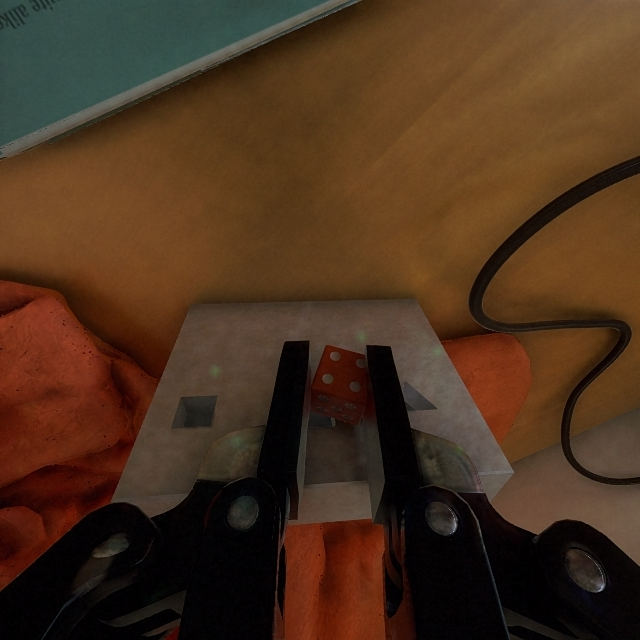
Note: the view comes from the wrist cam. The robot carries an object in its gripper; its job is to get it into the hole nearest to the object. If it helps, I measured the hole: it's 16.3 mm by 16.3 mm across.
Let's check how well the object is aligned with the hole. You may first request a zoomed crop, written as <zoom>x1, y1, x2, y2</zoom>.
<zoom>230, 290, 450, 510</zoom>
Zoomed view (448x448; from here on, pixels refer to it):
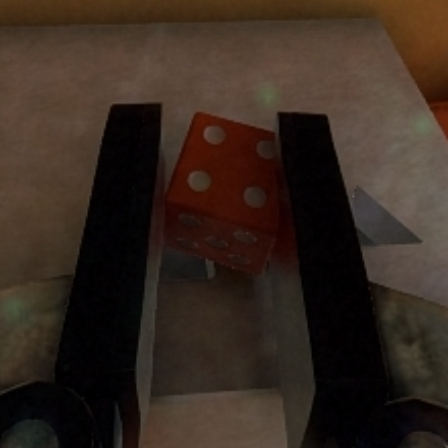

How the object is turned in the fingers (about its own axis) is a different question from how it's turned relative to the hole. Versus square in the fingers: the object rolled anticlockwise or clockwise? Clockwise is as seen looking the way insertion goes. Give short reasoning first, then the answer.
Across its leading end, its midline runs from (176, 202) to (273, 231)
Square in the fingers, that would run from (174, 214) to (274, 218)
So it's rolled about 15° clockwise
Answer: Clockwise

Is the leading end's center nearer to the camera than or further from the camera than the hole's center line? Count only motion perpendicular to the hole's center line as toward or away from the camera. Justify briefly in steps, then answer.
Leading end at (224, 216), hole at (157, 235)
Gap along the axis ≈ 6.5 mm
Pushed straight in, it lands at (221, 243)
Its miss has a component of 4.6 px nearer to the camera
Scale that way ≈ 5.4 px/mm
Offset = 4.6 / 5.4 = 0.9 mm
Answer: Nearer

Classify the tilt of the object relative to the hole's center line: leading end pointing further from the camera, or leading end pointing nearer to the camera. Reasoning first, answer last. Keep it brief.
Leading end at (224, 216)
10 mm back along its center line: (230, 184)
If it were straight, that would be at (229, 170)
The difference has a component of 12.5 px nearer to the camera
At about 5.54 px/mm, that's 12.5 / 5.54 = 2.3 mm
Its back end leans asin(2.3 / 10) = 13° that way, so its leading end points further from the camera
Answer: Further

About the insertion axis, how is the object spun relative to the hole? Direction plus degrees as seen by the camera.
CW 21°
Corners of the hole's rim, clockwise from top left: (104, 196), (203, 191), (215, 278), (103, 284)
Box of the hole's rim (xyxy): [103, 191, 215, 284]
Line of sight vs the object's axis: 26°
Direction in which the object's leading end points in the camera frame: [-0.03, 0.63, 0.78]
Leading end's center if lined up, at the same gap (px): (157, 207)
